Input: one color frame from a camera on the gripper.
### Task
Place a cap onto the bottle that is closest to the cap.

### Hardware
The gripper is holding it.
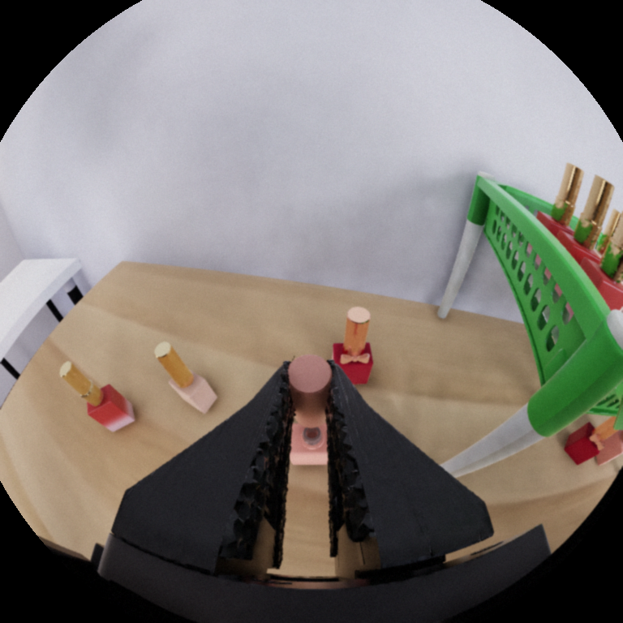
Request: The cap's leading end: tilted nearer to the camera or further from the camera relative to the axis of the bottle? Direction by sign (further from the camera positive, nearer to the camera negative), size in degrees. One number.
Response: +6
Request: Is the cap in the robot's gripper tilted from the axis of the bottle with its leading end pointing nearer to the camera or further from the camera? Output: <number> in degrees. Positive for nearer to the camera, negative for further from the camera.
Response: -6
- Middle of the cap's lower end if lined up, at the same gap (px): (310, 417)
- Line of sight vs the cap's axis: 17°
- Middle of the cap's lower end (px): (311, 411)
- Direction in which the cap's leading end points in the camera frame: [0.01, 0.65, 0.76]
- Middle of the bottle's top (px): (311, 432)
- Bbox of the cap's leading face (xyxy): [293, 395, 328, 427]
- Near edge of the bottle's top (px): (312, 441)
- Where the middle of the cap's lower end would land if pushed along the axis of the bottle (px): (312, 427)
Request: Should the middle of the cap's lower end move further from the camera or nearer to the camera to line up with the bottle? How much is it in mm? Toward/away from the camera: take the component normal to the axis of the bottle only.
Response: Nearer, 3 mm
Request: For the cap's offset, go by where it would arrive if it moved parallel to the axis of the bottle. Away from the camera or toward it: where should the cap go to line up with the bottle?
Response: Toward it
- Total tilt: 6°
